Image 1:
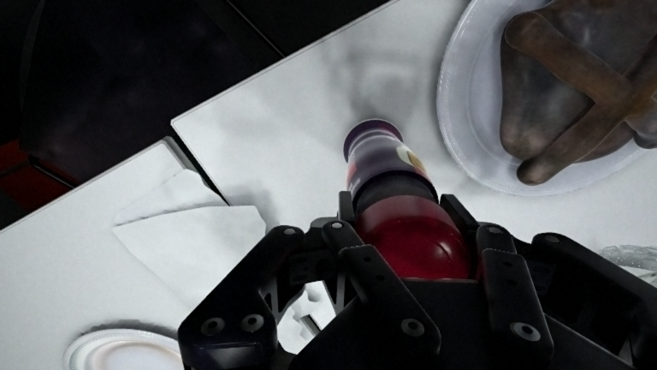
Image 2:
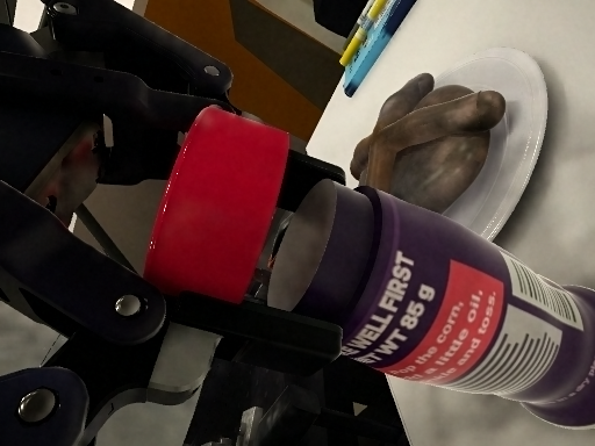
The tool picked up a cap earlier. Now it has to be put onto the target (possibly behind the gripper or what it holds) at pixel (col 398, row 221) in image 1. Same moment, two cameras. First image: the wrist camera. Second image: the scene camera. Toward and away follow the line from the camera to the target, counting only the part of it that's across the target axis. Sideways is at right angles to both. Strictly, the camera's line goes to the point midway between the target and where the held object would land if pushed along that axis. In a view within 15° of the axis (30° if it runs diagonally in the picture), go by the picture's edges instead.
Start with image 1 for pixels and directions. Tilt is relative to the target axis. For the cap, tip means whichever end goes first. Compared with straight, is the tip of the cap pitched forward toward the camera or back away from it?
The tip is pitched back away from the camera.
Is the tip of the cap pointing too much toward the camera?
No
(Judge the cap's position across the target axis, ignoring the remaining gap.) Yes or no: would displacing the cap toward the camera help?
Yes
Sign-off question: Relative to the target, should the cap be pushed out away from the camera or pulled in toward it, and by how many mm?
In toward the camera, 3 mm
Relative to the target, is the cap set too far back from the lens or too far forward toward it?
Too far back from the lens, 3 mm.
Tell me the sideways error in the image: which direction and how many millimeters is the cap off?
Left, 2 mm
